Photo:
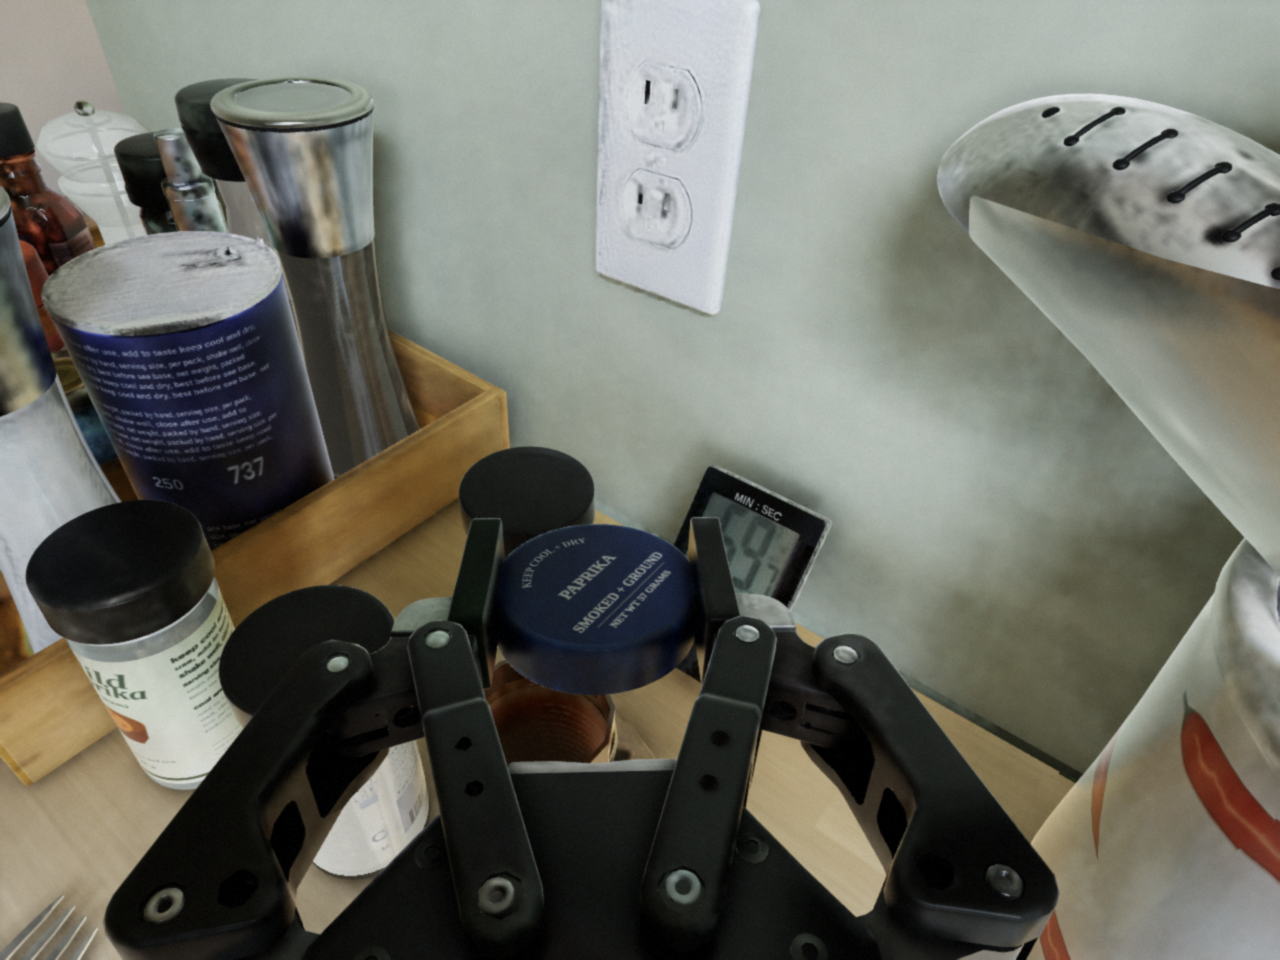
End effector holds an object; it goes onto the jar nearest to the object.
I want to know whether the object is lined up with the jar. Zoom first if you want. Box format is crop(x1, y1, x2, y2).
crop(390, 420, 830, 860)
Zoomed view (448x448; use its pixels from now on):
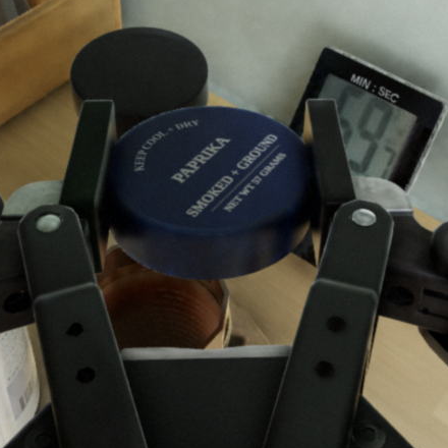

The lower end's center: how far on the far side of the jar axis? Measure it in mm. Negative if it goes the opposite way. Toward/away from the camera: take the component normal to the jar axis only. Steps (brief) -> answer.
Lower end at (209, 205), jar at (151, 298)
Gap along the axis ≈ 42.8 mm
Pushed straight on, it lands at (207, 304)
Its miss has a component of 8.0 px towards the camera
Scale that way ≈ 3.12 px/mm
Offset = 8.0 / 3.12 = 2.6 mm
=> -2.6

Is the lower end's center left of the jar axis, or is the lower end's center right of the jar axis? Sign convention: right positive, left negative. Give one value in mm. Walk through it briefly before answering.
Lower end at (209, 205), jar at (151, 298)
Gap along the axis ≈ 42.8 mm
Pushed straight on, it lands at (207, 304)
Its miss has a component of 55.8 px right
Scale that way ≈ 3.6 px/mm
Offset = 55.8 / 3.6 = 15.5 mm
=> +15.5

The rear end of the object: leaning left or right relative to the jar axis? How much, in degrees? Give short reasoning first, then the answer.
Lower end at (209, 205)
10 mm back along its center line: (209, 173)
If it were straight, that would be at (210, 178)
The difference has a component of 0.7 px left
At about 4.2 px/mm, that's 0.7 / 4.2 = 0.2 mm
Its rear end leans asin(0.2 / 10) = 1° that way, so its lower end points right
=> Left, 1°

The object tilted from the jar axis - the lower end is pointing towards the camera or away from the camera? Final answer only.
Towards

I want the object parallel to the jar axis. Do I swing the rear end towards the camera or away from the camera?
Towards
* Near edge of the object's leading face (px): (214, 281)
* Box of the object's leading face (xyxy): [106, 144, 311, 281]
